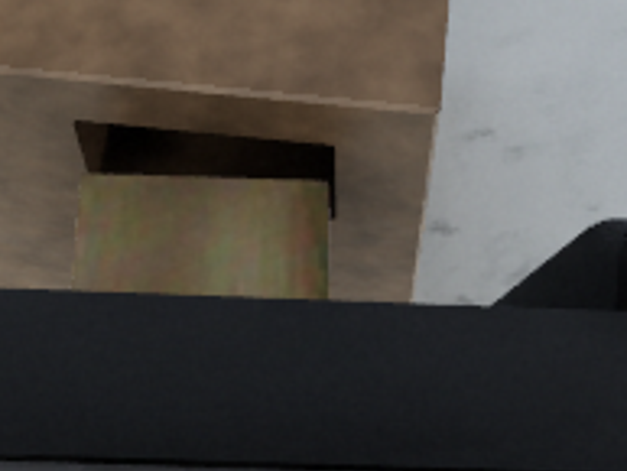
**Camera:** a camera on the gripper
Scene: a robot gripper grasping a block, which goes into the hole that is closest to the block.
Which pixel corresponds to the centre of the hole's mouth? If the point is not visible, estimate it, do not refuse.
(208, 171)
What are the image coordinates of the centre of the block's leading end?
(205, 204)
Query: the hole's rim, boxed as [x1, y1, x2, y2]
[72, 119, 337, 220]
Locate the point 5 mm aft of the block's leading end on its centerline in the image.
(204, 253)
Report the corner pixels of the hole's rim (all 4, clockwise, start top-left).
(72, 119), (337, 145), (335, 220), (92, 195)
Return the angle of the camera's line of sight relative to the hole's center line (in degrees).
61°
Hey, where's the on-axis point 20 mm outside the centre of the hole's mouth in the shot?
(174, 367)
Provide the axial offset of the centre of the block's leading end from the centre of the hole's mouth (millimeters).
3.5 mm
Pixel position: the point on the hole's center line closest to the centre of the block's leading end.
(203, 204)
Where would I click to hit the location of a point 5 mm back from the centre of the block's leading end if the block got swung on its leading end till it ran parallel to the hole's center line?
(197, 251)
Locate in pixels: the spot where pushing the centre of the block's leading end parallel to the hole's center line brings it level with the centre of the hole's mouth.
(211, 171)
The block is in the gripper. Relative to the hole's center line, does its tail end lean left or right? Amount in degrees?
right, 7°
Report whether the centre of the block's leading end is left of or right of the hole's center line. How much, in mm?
right, 0.2 mm
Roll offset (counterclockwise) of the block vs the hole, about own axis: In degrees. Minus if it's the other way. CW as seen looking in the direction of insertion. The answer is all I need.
-4
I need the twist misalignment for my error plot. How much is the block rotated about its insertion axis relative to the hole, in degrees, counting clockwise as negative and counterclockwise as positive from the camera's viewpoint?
-4°
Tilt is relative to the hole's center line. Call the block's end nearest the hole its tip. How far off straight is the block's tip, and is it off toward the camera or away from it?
3°, toward the camera
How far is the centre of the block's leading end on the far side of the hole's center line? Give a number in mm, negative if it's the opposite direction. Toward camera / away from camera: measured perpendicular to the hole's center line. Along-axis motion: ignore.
-0.1
